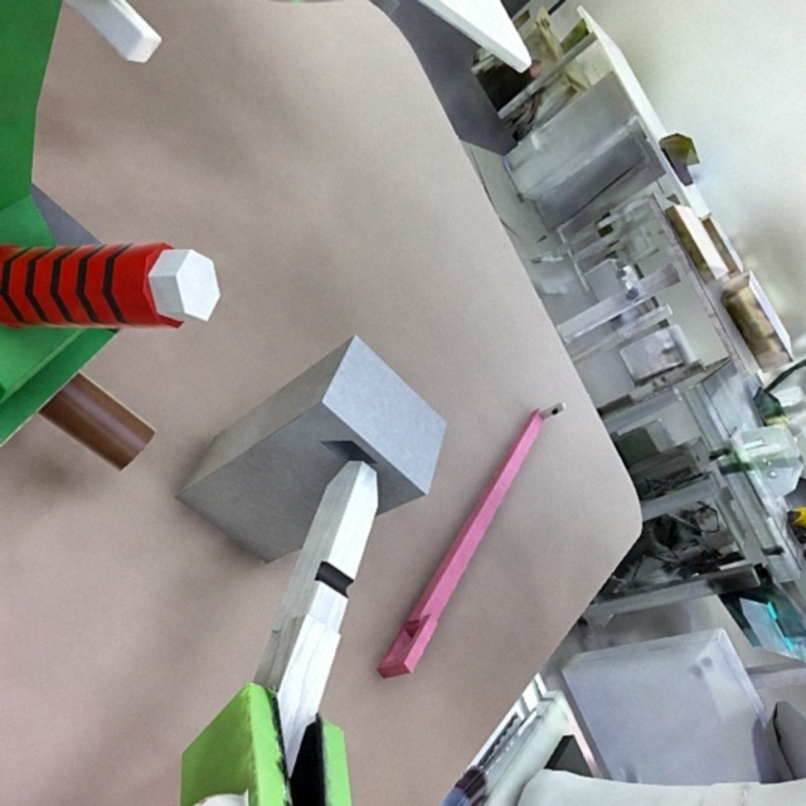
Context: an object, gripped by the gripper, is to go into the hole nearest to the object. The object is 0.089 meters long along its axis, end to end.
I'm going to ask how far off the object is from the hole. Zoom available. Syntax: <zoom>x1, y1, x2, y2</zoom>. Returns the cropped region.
<zoom>240, 420, 490, 670</zoom>
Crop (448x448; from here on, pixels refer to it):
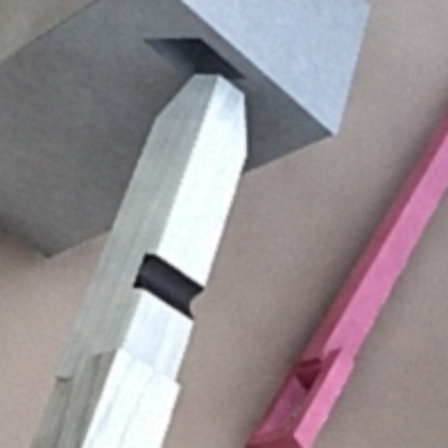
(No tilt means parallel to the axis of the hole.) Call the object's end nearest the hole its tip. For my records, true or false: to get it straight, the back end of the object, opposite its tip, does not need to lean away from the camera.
True
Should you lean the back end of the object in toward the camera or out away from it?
toward
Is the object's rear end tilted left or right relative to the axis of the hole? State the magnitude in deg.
Right, 1 degree
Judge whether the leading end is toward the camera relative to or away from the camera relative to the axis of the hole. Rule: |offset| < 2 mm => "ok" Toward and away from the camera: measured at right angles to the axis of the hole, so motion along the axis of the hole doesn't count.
ok
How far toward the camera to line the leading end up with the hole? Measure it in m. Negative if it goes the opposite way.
0.0014
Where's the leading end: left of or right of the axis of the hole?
Right
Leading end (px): [219, 83]
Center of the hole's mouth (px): [194, 58]
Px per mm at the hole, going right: 5.5
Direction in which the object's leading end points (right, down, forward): [0.23, -0.70, 0.68]
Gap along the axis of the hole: 0.0020 m
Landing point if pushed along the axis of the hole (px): [223, 75]
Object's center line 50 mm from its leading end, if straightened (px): [125, 328]
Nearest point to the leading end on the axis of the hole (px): [191, 66]
